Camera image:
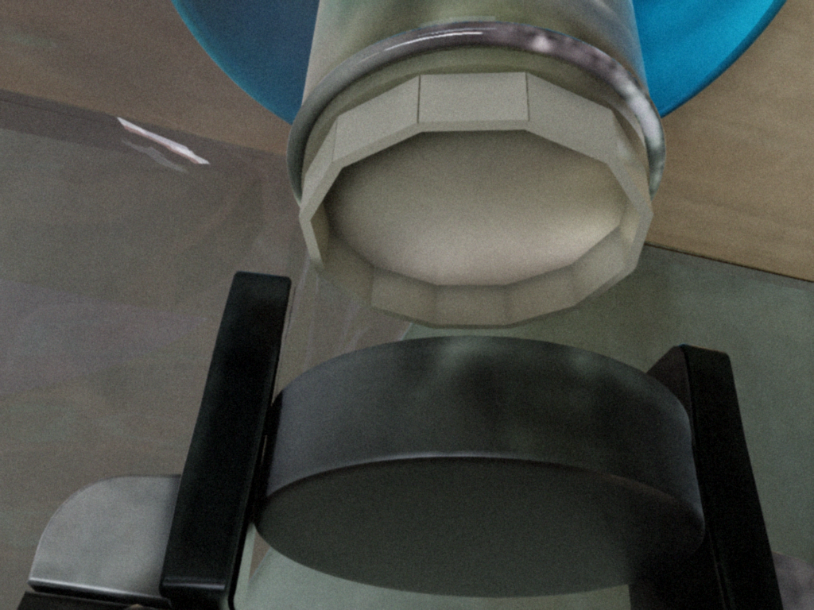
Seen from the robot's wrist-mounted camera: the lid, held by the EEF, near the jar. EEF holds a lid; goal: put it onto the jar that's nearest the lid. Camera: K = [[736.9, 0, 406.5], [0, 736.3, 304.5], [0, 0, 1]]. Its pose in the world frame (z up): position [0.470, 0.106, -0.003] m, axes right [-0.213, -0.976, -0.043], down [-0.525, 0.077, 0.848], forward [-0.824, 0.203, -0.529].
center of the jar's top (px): (472, 245)
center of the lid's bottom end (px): (473, 443)
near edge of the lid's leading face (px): (472, 333)
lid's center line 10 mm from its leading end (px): (473, 524)
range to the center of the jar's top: 9.5 cm
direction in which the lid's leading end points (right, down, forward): [0.05, -0.82, 0.57]
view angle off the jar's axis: 53°
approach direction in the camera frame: [0.04, -0.85, 0.53]
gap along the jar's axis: 23 mm
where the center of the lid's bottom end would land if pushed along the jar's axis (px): (472, 288)

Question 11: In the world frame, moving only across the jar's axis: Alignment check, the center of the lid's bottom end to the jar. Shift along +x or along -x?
+x

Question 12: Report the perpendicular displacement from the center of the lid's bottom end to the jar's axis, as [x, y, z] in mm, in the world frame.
[9.9, -1.3, 0.0]

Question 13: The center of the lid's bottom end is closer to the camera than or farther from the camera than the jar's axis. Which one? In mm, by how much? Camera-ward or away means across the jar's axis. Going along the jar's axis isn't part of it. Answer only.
10 mm farther

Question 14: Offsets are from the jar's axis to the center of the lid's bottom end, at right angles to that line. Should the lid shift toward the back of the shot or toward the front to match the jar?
Toward the front

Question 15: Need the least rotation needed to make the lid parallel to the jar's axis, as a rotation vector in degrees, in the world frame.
[0, -3, 0]

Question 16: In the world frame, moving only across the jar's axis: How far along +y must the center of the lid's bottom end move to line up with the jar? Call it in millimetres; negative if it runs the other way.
-1

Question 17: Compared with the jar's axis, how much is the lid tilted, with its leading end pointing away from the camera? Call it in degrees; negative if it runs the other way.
+3

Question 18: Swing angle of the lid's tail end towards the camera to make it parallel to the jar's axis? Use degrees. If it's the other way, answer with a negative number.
-3
